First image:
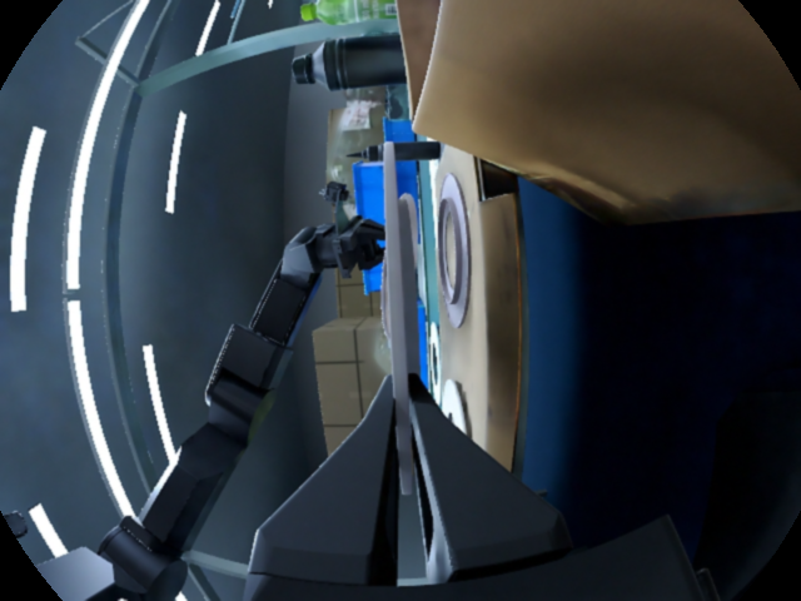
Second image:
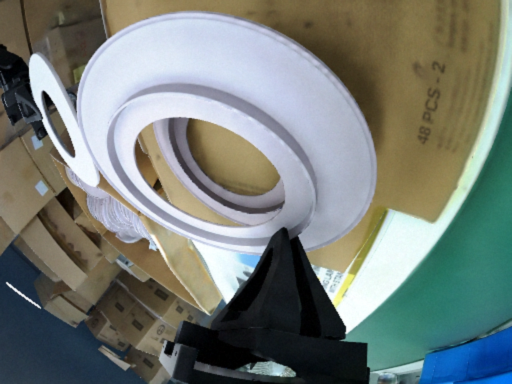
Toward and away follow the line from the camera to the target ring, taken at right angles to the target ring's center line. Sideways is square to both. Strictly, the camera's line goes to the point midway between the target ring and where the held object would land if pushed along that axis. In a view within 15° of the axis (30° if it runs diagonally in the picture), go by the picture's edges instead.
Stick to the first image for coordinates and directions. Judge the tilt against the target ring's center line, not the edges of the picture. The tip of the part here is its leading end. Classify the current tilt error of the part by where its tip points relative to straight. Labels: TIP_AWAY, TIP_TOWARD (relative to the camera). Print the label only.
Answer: TIP_TOWARD
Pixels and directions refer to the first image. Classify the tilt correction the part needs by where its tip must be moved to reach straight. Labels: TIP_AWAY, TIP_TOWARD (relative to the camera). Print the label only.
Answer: TIP_AWAY
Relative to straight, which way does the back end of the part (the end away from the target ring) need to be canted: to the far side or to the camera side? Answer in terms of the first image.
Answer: Camera side
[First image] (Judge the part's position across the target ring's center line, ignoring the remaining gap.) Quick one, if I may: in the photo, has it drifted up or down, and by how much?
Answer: Down, 19.9 mm
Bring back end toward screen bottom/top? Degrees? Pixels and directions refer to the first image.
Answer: Toward screen bottom, 8.7°
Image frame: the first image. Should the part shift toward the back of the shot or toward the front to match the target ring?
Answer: Toward the front
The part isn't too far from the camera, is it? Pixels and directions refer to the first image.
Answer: Yes, it is.
